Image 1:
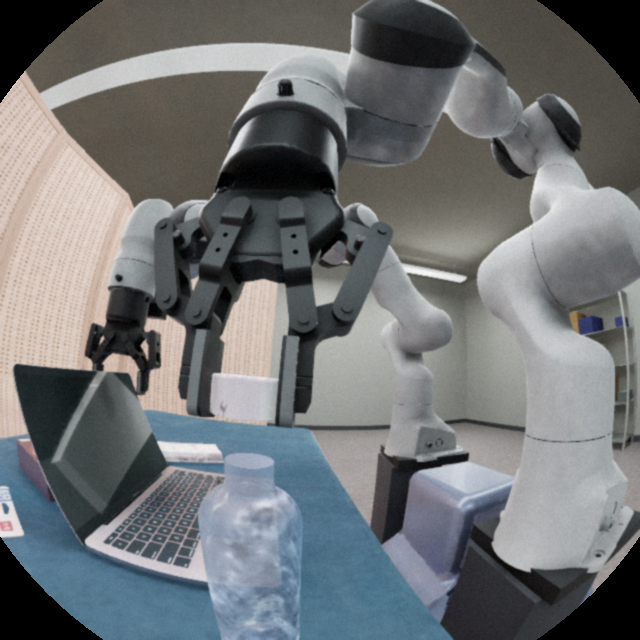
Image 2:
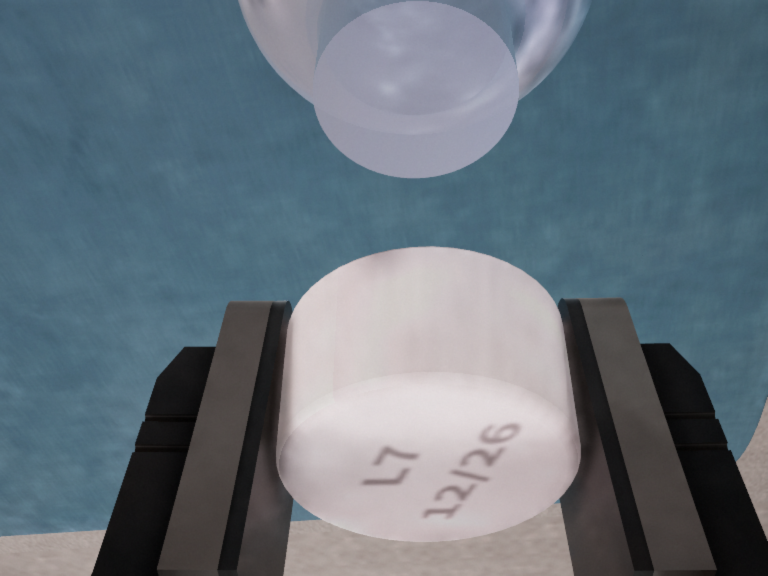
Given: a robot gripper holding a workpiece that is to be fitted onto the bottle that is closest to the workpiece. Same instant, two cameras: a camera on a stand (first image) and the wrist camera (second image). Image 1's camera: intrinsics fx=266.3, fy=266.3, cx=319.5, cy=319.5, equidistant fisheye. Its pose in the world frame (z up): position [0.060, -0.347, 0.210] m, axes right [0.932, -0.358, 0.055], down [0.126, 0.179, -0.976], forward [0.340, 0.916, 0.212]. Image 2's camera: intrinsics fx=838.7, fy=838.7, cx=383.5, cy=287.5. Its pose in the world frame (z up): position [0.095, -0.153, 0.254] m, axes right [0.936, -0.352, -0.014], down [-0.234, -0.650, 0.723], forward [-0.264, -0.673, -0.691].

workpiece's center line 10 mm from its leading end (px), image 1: (246, 392)
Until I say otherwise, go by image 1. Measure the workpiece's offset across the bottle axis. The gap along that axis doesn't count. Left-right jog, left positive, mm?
-2.8 mm
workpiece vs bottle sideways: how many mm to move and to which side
2.8 mm, right
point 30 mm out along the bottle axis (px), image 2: (419, 265)
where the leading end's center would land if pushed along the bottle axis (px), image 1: (243, 470)
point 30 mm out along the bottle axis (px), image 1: (251, 404)
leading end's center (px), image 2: (424, 343)
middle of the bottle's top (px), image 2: (415, 97)
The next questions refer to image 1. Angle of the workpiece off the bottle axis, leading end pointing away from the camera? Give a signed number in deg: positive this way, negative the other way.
0.7
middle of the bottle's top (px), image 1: (249, 460)
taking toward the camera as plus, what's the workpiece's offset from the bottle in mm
+15.4 mm
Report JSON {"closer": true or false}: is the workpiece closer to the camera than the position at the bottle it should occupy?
{"closer": true}
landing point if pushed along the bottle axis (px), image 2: (420, 193)
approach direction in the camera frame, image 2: [0.01, -0.72, 0.69]
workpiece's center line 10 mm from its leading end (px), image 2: (426, 414)
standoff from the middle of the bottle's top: 27.3 mm
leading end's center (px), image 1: (245, 414)
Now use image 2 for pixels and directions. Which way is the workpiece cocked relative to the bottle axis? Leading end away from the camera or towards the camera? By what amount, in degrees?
0.6° towards
